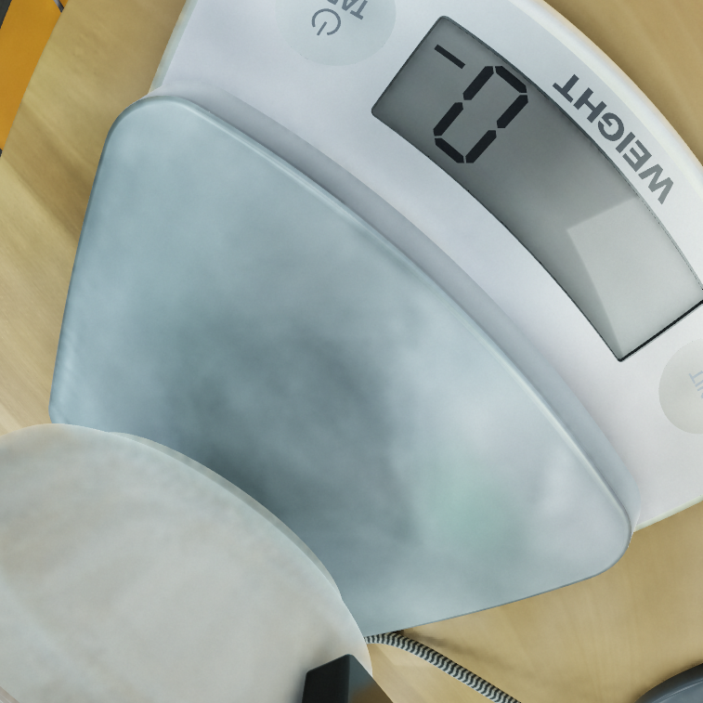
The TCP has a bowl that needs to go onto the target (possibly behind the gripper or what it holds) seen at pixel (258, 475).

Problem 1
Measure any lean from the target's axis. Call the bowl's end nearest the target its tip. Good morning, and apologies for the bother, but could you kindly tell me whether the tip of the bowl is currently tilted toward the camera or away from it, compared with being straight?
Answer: Toward
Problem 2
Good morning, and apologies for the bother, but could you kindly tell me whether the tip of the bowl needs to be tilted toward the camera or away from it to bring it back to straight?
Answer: Away
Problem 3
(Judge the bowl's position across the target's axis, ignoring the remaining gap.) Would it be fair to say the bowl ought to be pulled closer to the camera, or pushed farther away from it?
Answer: pulled
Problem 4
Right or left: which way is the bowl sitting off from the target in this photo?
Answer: left
